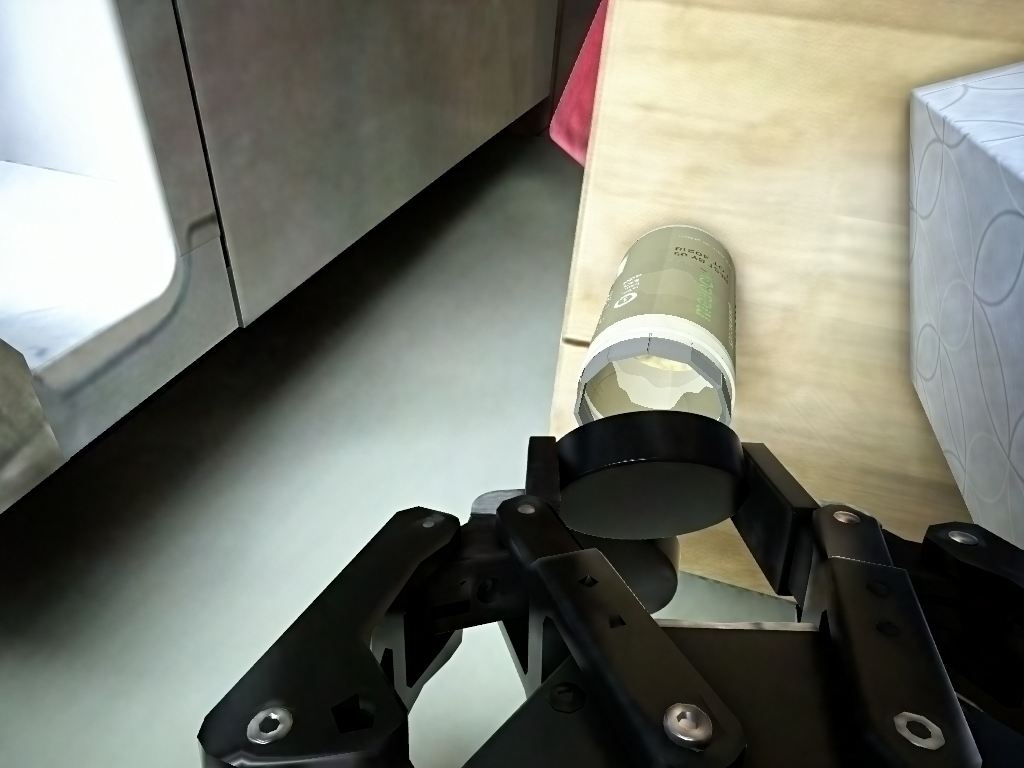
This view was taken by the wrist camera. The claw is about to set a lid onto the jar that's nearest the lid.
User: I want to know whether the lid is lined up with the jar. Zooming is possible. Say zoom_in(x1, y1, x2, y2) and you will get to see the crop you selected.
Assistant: zoom_in(490, 280, 830, 620)
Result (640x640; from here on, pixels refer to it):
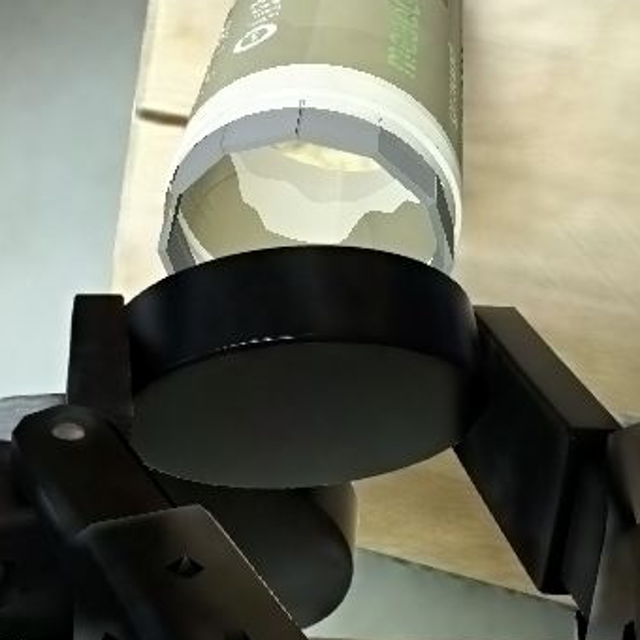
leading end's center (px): (286, 337)
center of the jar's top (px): (299, 257)
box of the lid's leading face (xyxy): [108, 244, 472, 411]
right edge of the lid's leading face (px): (469, 331)
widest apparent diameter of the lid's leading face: 366 px
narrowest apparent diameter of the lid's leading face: 165 px
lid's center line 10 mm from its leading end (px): (294, 403)
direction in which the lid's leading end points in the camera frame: [0.01, -0.82, 0.57]
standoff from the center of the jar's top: 18.6 mm
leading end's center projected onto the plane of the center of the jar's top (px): (299, 260)
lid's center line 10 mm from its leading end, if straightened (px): (277, 385)
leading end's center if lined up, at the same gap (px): (286, 334)

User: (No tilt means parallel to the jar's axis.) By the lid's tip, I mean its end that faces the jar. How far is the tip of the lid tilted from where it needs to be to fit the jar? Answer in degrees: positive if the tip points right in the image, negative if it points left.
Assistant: -15°

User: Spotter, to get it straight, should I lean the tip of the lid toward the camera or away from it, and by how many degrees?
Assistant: Away from the camera, 21°

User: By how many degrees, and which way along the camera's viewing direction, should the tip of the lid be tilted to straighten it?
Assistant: 21° away from the camera
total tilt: 26°
